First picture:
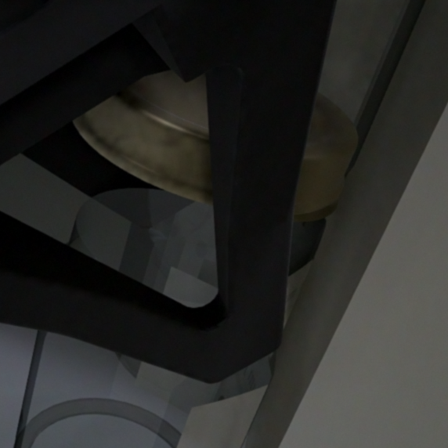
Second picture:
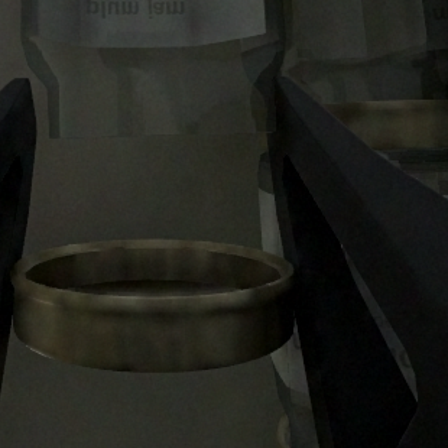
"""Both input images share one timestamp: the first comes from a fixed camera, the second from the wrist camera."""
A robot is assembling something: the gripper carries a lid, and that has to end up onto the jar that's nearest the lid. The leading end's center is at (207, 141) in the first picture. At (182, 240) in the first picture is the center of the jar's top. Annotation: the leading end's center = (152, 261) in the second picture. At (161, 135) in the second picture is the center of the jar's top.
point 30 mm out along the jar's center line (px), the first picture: (231, 89)
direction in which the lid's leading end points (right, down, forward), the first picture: [-0.26, 0.79, 0.55]
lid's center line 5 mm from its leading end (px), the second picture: (152, 293)
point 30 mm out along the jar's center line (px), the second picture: (167, 312)
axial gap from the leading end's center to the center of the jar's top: 21 mm
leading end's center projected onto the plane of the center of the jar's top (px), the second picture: (148, 136)
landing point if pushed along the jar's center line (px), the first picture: (175, 246)
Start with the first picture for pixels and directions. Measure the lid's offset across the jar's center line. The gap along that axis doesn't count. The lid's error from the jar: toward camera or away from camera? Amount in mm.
Toward camera, 3 mm.
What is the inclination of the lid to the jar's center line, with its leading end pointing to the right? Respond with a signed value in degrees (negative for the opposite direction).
-1
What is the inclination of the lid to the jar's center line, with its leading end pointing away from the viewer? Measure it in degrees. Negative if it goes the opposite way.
1
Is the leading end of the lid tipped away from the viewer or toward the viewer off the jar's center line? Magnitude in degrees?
1° away
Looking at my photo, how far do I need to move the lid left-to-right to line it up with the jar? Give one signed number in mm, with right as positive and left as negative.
+1 mm
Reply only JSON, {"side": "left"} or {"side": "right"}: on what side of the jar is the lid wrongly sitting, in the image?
{"side": "left"}
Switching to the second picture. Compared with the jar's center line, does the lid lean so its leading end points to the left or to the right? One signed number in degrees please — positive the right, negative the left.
1
